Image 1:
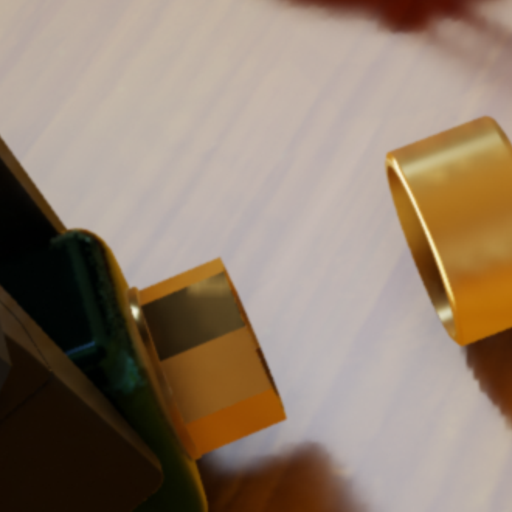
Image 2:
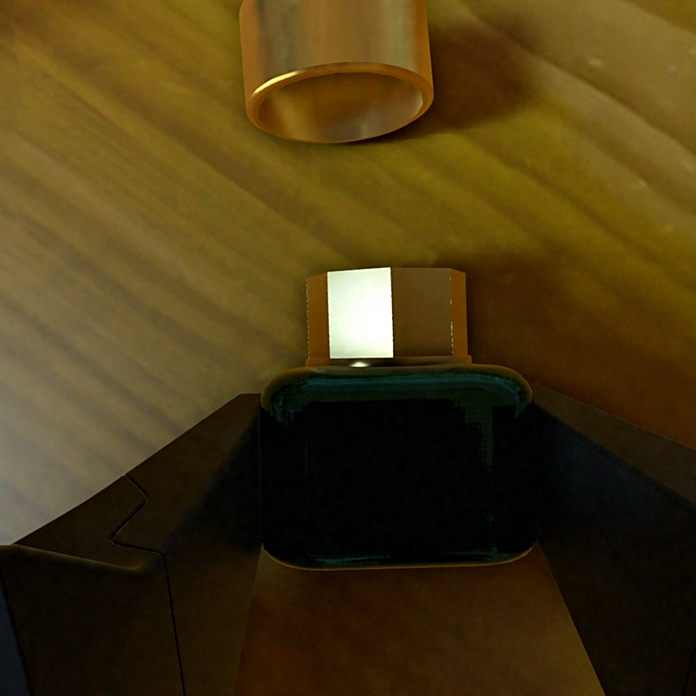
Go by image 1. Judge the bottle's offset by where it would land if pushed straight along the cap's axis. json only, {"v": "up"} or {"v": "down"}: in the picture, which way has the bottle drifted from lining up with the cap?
{"v": "down"}
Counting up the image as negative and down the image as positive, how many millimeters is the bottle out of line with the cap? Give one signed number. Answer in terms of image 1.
+3 mm
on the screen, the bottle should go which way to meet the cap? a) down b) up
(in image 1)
b
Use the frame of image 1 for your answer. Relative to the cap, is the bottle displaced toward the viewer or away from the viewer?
Toward the viewer
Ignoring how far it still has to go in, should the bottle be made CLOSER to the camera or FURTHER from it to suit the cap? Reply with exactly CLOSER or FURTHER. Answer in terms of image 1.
FURTHER
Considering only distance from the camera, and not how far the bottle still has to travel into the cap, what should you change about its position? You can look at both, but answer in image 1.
Move it farther from the camera
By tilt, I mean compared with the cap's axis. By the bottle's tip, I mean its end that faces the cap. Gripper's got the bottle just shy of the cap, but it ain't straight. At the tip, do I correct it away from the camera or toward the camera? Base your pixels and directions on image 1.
Away
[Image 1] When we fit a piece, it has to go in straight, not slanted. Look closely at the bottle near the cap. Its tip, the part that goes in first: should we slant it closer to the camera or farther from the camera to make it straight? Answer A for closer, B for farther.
B
